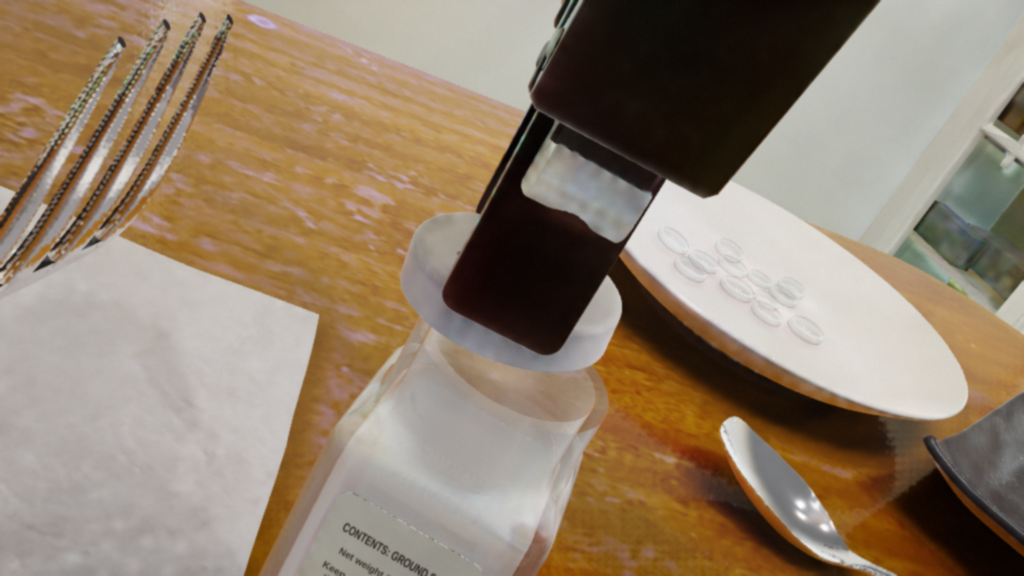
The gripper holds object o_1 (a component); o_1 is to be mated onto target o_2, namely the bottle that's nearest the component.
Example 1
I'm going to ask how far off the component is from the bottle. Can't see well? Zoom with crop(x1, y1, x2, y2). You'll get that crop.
crop(310, 50, 730, 470)
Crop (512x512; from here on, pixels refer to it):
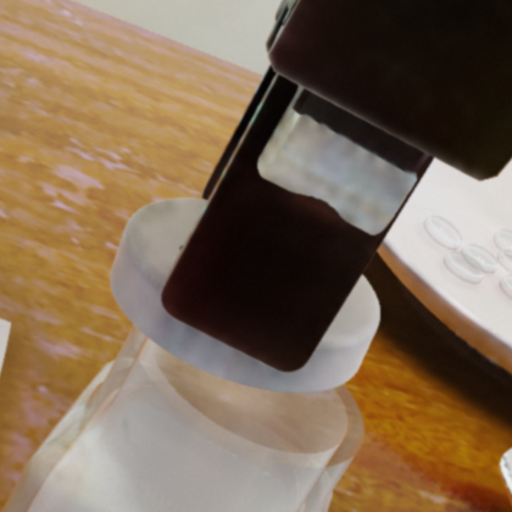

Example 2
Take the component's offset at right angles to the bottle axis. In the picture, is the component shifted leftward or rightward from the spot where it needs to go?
It's shifted leftward.

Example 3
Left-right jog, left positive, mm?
-6.6 mm

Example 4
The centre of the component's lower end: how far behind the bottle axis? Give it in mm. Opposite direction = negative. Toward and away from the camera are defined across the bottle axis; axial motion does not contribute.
+10.3

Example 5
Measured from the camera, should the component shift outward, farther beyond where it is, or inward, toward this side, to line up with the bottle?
Inward

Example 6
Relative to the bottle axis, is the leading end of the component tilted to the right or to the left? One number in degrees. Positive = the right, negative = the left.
+7
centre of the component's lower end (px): (237, 313)
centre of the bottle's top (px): (251, 377)
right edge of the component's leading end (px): (359, 367)
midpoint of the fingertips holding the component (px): (239, 277)
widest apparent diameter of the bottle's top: 258 px
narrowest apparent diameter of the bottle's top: 124 px
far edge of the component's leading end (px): (266, 264)
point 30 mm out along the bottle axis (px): (349, 210)
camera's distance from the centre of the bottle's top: 19.0 cm
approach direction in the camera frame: [-0.44, 0.79, 0.43]
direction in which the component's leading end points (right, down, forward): [-0.33, 0.83, 0.44]
